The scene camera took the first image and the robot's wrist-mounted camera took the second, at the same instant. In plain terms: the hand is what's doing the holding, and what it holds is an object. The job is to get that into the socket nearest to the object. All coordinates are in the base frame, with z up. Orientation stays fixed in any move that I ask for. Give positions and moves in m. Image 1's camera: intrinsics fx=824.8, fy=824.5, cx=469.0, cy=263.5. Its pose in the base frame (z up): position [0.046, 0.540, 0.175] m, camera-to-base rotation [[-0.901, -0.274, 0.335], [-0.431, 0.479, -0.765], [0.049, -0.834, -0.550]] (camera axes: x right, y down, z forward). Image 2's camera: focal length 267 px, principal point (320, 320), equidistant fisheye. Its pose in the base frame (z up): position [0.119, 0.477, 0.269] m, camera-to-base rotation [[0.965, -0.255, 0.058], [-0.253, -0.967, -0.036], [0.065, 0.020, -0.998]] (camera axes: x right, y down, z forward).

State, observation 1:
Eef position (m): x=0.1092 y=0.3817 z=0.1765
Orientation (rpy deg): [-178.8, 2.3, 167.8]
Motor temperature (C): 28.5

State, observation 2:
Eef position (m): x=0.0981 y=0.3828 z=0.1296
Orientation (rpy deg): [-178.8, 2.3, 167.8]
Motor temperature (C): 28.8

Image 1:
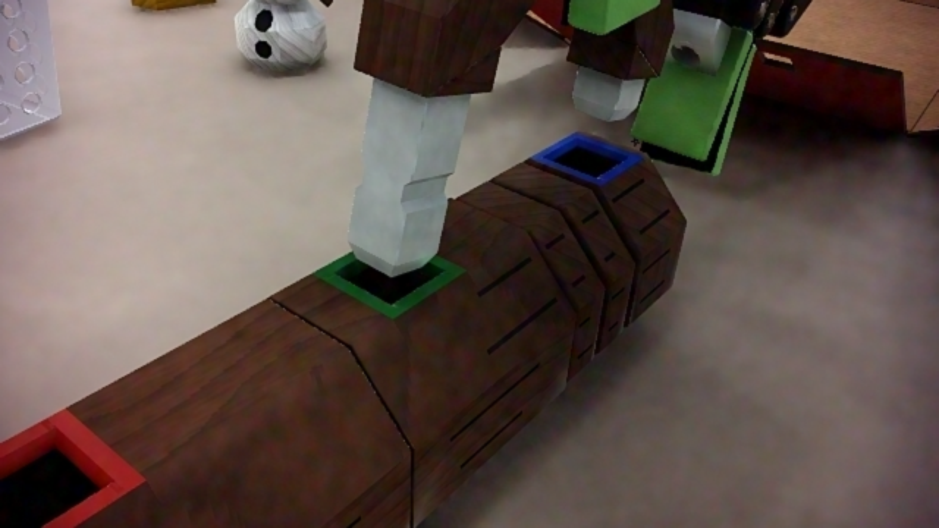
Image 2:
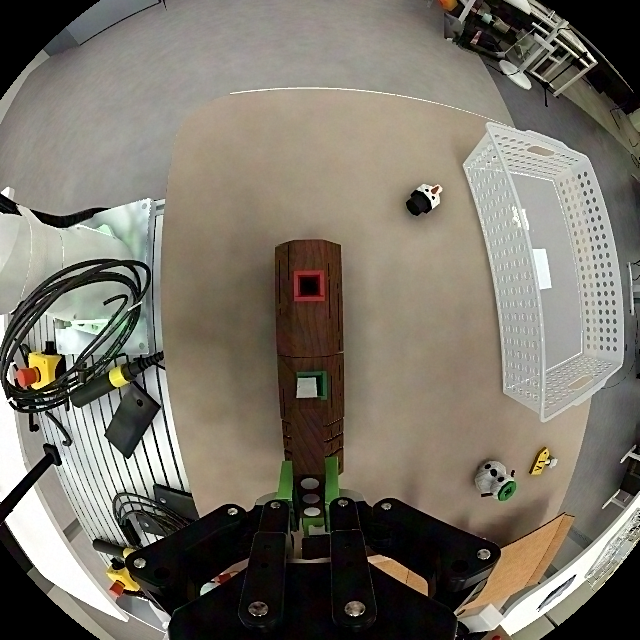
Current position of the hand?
x=0.0981 y=0.3828 z=0.1296
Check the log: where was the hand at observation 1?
x=0.1092 y=0.3817 z=0.1765
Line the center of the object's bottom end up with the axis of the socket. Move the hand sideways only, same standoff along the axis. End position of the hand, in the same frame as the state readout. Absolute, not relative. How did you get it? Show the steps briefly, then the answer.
Now at x=0.0981 y=0.3828 z=0.1296
Move by x=0.0024 y=-0.0043 z=0.0000
x: 0.0981 + 0.0024 = 0.1005
y: 0.3828 - 0.0043 = 0.3785
z: 0.1296 + 0.0000 = 0.1296
Answer: x=0.1005 y=0.3785 z=0.1296
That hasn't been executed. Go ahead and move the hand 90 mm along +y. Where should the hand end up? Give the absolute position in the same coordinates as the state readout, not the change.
x=0.0981 y=0.4728 z=0.1296
